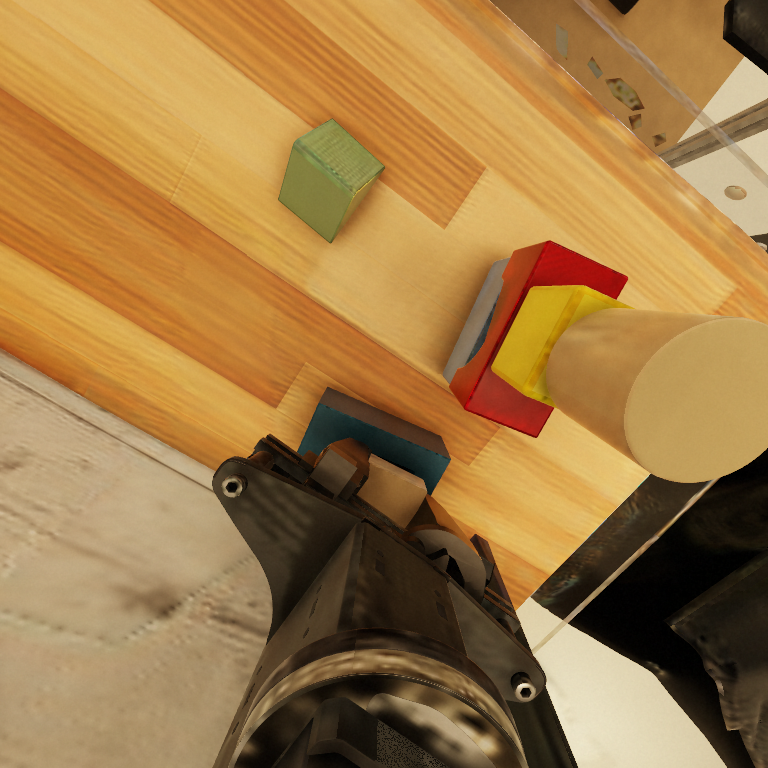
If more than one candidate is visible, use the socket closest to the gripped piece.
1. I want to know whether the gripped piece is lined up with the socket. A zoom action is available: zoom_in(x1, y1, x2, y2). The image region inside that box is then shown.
zoom_in(290, 380, 500, 590)
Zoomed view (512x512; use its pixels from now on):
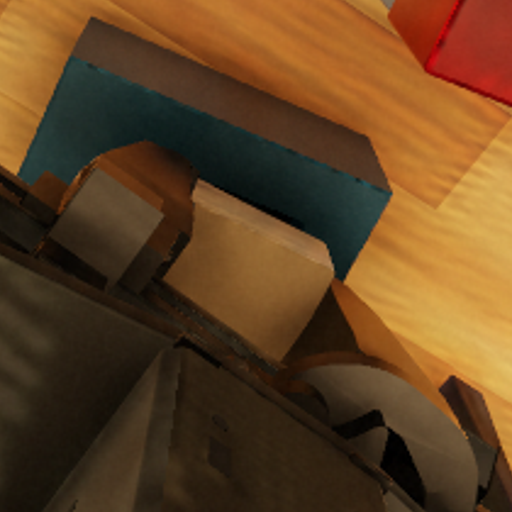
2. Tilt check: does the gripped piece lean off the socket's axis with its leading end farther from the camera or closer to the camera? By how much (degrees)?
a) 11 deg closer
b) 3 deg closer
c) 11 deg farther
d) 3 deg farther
c
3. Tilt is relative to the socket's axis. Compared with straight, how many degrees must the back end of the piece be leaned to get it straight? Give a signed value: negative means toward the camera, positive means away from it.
+11°
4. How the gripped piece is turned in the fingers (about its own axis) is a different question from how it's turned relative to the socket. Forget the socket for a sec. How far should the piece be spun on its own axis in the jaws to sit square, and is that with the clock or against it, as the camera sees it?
8 degrees with the clock
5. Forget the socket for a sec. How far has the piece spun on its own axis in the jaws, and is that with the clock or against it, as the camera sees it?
8 degrees against the clock
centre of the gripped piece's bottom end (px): [221, 277]
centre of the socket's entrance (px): [197, 259]
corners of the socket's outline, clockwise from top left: [154, 159], [307, 223], [236, 352], [89, 295]
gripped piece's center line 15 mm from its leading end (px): [220, 311]
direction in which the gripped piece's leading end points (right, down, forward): [0.01, -0.07, 1.00]
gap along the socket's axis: 5 mm
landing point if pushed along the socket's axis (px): [221, 261]
